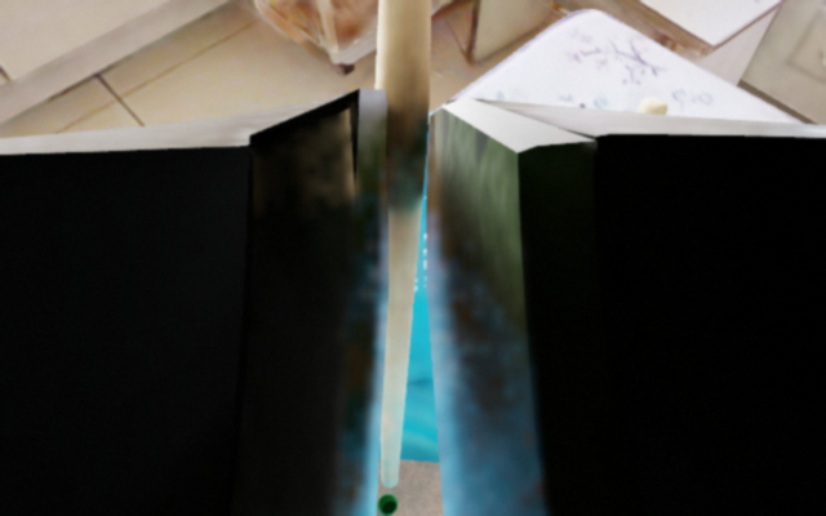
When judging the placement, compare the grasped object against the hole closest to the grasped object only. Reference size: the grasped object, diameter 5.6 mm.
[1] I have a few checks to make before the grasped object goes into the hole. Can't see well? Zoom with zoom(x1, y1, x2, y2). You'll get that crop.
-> zoom(320, 386, 450, 516)
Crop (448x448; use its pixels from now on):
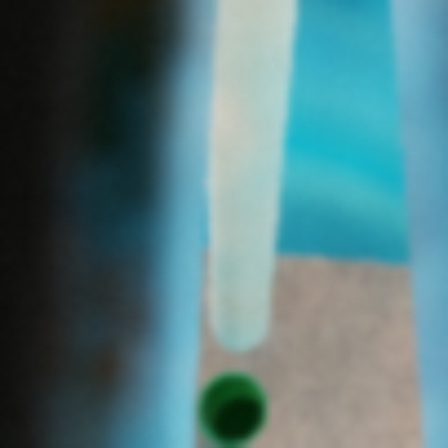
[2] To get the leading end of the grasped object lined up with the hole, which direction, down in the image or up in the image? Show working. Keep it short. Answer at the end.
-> Lower end at (239, 324), hole at (232, 408)
Gap along the axis ≈ 28.9 mm
Pushed straight in, it lands at (257, 372)
Its miss has a component of 35.8 px up in the image
Scale that way ≈ 9.58 px/mm
Offset = 35.8 / 9.58 = 3.7 mm
So: down
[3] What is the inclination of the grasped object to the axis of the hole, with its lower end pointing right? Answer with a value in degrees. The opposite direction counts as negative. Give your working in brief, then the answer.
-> Lower end at (239, 324)
50 mm back along its center line: (244, 192)
If it were straight, that would be at (196, 204)
The difference has a component of 46.7 px right
At about 12.64 px/mm, that's 46.7 / 12.64 = 3.7 mm
Its rear end leans asin(3.7 / 50) = 4° that way, so its lower end points left
So: -4
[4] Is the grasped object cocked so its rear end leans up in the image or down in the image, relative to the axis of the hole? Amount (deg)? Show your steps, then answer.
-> Lower end at (239, 324)
50 mm back along its center line: (244, 192)
If it were straight, that would be at (196, 204)
The difference has a component of 12.0 px up in the image
At about 12.9 px/mm, that's 12.0 / 12.9 = 0.9 mm
Its rear end leans asin(0.9 / 50) = 1° that way, so its lower end points down in the image
So: 1° up
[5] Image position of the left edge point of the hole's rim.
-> (201, 408)
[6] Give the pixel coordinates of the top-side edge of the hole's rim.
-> (233, 375)
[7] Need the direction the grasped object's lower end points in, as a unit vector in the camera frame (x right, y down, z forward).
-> [-0.04, 0.52, 0.85]
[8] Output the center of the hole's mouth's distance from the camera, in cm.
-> 24.8 cm
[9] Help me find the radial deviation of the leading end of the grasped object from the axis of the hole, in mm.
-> 4.6
